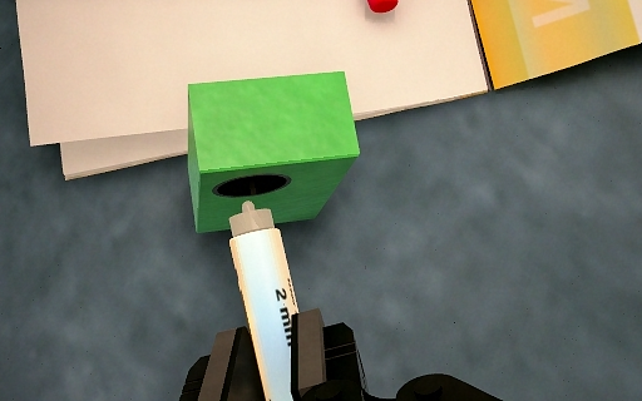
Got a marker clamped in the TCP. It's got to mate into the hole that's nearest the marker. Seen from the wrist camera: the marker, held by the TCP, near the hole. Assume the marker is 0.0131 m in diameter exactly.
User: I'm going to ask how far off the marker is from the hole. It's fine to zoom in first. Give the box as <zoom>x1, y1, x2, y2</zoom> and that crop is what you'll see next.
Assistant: <zoom>90, 141, 350, 401</zoom>
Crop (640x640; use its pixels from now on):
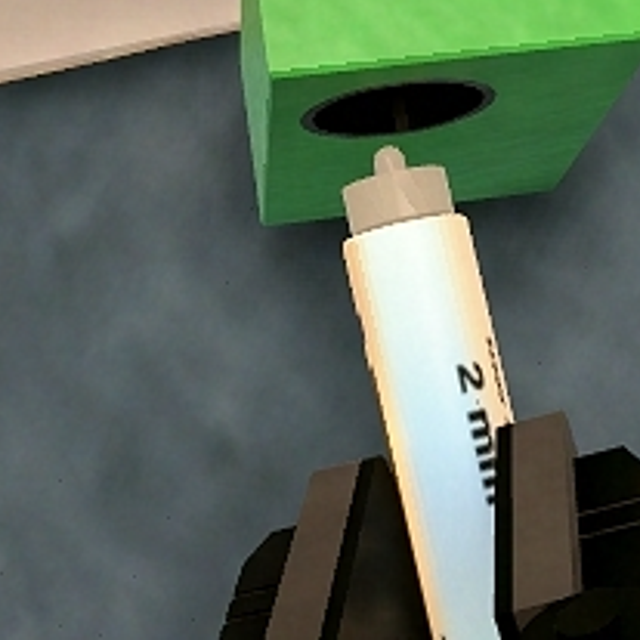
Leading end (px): [385, 146]
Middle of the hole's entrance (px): [398, 109]
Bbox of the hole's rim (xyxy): [312, 82, 484, 134]
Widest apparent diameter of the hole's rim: 173 px
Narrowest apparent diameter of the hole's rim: 46 px
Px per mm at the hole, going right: 9.6
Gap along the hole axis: 3.7 mm
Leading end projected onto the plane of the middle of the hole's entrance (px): [380, 113]

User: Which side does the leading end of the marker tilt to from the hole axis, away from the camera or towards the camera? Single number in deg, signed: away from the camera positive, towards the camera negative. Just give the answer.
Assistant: -5

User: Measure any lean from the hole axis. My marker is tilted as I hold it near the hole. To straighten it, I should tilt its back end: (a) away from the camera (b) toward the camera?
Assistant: b

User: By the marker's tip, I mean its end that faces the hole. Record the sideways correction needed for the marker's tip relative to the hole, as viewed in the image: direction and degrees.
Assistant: Right, 4°

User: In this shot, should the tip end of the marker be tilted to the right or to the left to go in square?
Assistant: It should be tilted to the right.
